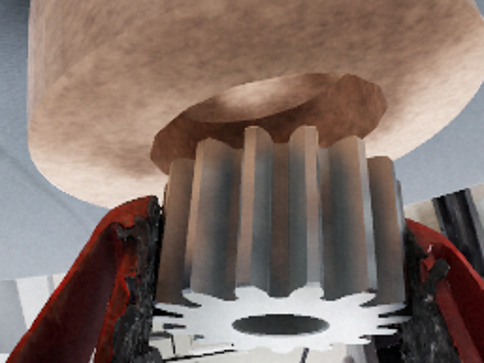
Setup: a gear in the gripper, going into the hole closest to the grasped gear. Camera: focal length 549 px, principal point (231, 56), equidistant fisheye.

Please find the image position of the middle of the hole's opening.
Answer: (271, 138)

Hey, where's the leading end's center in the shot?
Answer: (282, 190)

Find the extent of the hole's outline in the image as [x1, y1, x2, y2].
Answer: [150, 73, 387, 184]

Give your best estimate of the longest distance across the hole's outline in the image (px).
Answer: 243

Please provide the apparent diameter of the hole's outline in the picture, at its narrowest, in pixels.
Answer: 98

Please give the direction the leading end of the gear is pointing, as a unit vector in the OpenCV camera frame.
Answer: [0.06, -0.73, 0.68]

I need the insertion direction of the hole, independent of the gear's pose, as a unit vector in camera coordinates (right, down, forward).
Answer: [-0.19, -0.82, 0.54]

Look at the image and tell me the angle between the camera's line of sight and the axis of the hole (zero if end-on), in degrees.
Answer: 66.9

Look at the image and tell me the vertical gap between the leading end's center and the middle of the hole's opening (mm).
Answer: 9.6

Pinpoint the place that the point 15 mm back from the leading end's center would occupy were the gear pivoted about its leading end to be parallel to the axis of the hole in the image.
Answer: (301, 269)

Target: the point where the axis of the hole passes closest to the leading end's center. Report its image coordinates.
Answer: (283, 186)

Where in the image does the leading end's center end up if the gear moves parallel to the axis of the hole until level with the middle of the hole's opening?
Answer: (270, 143)

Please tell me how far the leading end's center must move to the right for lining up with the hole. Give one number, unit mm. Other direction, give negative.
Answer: +0.3

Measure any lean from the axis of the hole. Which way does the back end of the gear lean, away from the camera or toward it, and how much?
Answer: Toward the camera, 12.0 degrees.

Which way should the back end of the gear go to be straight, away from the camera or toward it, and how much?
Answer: Away from the camera, 12.0 degrees.

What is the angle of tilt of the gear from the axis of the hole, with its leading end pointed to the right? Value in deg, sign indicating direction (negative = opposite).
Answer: +12.1

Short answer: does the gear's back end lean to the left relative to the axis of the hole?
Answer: Yes

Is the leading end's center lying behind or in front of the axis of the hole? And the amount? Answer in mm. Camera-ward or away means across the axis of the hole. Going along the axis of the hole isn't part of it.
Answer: 2.4 mm behind
